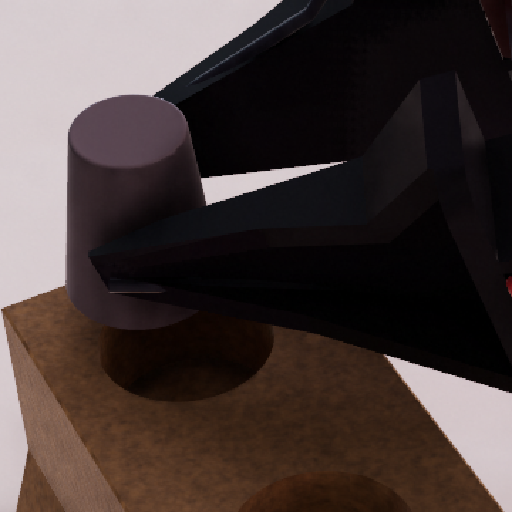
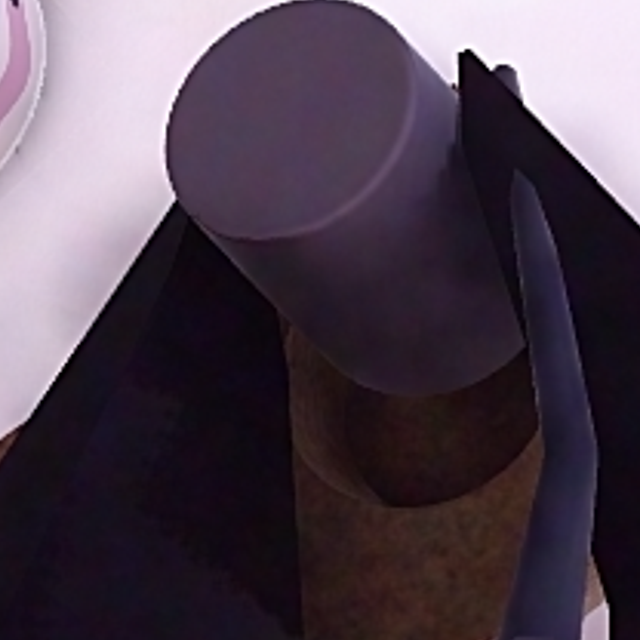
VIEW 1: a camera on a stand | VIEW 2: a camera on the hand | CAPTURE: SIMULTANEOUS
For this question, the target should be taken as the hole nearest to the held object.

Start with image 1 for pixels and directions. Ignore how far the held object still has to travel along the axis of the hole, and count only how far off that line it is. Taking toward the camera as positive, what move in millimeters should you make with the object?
7 mm
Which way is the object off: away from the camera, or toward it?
away
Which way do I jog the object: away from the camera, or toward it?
toward
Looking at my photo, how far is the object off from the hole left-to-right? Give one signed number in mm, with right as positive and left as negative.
-6 mm
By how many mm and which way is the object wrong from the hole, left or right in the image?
6 mm left
